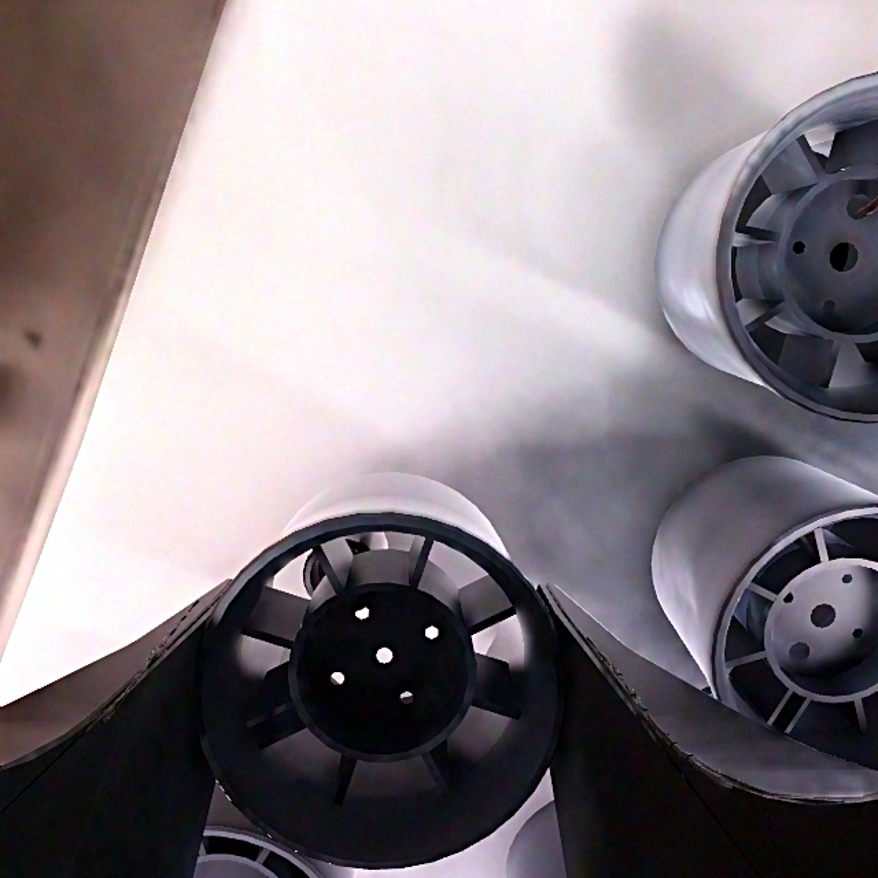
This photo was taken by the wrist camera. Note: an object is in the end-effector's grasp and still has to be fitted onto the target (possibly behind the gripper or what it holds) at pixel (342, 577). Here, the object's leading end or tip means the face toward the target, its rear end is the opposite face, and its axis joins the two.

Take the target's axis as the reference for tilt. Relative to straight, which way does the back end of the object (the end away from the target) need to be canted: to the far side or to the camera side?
Far side

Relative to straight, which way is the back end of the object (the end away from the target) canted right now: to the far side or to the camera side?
Camera side

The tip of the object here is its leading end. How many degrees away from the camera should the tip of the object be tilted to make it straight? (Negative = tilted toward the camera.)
-6°

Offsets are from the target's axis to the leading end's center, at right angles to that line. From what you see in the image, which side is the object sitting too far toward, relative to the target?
The right

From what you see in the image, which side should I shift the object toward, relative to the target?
The left

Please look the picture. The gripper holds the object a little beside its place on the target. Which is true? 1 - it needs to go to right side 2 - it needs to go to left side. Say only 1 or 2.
2
